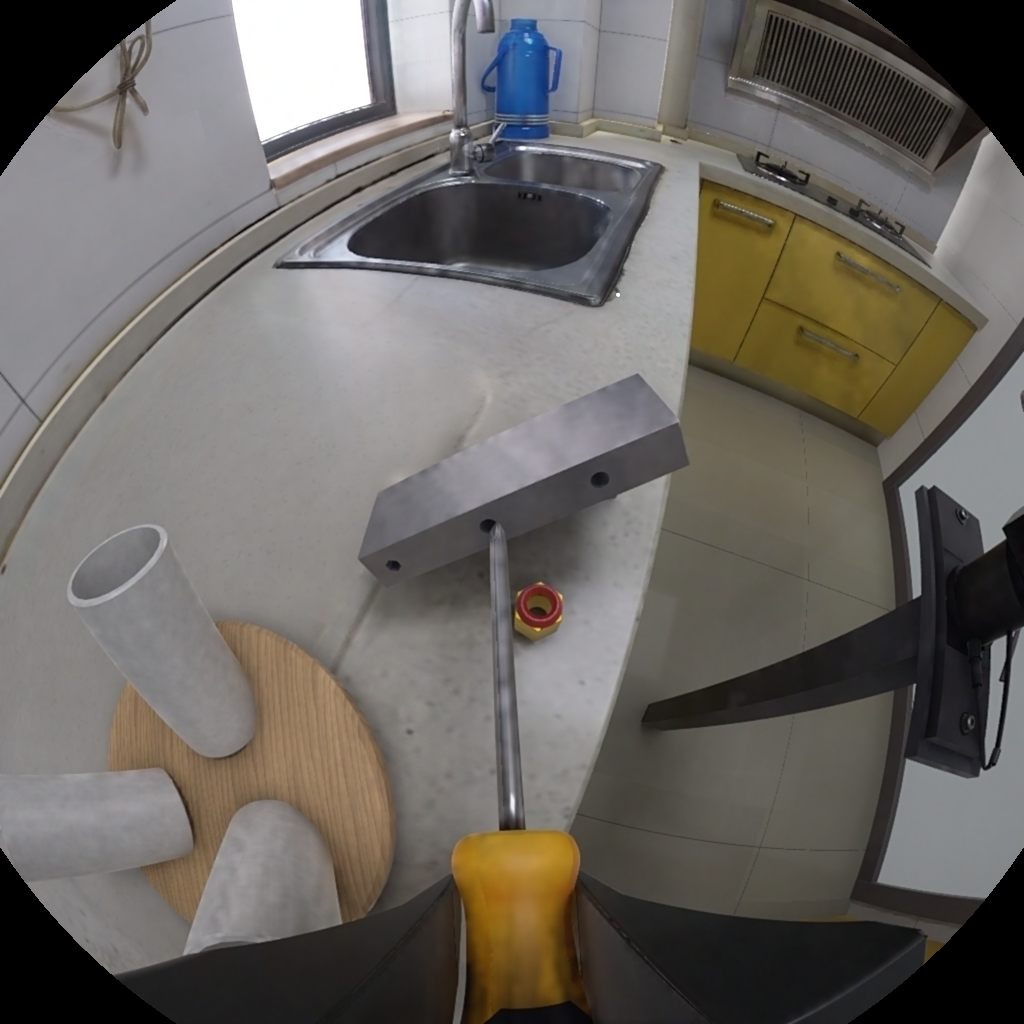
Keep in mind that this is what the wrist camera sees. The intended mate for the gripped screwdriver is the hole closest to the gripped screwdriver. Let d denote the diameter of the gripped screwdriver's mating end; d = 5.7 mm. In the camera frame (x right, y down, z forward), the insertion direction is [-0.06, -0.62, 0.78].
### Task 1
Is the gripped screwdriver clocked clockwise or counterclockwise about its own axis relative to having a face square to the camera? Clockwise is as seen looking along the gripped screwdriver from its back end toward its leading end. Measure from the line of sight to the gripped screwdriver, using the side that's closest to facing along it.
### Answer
Counterclockwise

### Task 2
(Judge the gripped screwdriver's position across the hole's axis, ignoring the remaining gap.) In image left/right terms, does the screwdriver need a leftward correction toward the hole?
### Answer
Yes

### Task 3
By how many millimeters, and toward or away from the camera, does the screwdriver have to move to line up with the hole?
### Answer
5.0 mm away from the camera.

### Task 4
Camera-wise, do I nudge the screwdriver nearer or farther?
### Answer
farther

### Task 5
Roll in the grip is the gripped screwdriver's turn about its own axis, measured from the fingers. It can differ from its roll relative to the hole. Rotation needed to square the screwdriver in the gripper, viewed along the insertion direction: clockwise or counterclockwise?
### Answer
Clockwise

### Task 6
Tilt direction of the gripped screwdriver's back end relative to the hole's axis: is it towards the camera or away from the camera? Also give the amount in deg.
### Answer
0°

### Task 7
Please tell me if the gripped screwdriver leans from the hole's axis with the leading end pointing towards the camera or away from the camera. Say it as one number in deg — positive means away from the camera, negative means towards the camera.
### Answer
0

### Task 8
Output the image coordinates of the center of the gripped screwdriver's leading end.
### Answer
(497, 523)

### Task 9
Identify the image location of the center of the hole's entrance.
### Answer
(488, 526)

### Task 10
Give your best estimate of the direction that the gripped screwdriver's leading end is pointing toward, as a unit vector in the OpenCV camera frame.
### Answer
[-0.05, -0.63, 0.78]

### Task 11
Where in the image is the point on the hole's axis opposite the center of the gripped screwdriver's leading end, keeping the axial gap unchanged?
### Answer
(488, 534)

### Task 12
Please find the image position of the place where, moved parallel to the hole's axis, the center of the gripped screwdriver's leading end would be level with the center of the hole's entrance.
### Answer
(497, 515)

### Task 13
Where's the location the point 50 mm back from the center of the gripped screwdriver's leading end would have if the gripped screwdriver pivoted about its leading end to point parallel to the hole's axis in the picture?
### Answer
(503, 640)
